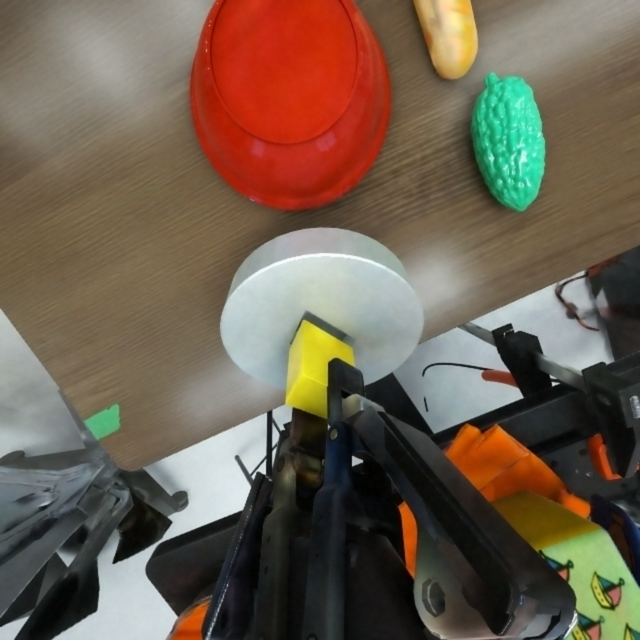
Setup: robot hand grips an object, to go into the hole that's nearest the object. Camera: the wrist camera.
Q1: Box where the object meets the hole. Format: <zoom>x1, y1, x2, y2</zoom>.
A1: <zoom>240, 280, 420, 460</zoom>
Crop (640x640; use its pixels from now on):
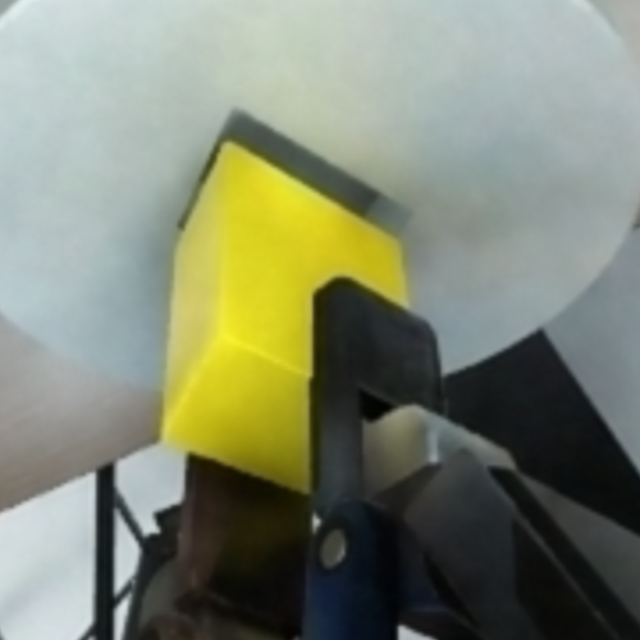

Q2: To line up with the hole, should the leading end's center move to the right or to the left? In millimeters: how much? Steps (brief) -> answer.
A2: Leading end at (287, 244), hole at (295, 220)
Gap along the axis ≈ 2.2 mm
Pushed straight in, it lands at (286, 234)
Its miss has a component of 9.2 px to the left
Scale that way ≈ 5.6 px/mm
Offset = 9.2 / 5.6 = 1.6 mm
So: 1.6 mm right

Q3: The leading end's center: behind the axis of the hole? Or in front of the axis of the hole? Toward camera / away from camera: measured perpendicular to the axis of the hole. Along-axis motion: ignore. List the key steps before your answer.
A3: Leading end at (287, 244), hole at (295, 220)
Gap along the axis ≈ 2.2 mm
Pushed straight in, it lands at (286, 234)
Its miss has a component of 14.1 px away from the viewer
Scale that way ≈ 3.69 px/mm
Offset = 14.1 / 3.69 = 3.8 mm
So: behind
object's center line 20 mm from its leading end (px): (290, 336)
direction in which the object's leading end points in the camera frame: [-0.02, -0.68, 0.73]
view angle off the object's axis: 49 deg
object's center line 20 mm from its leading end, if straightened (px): (292, 338)
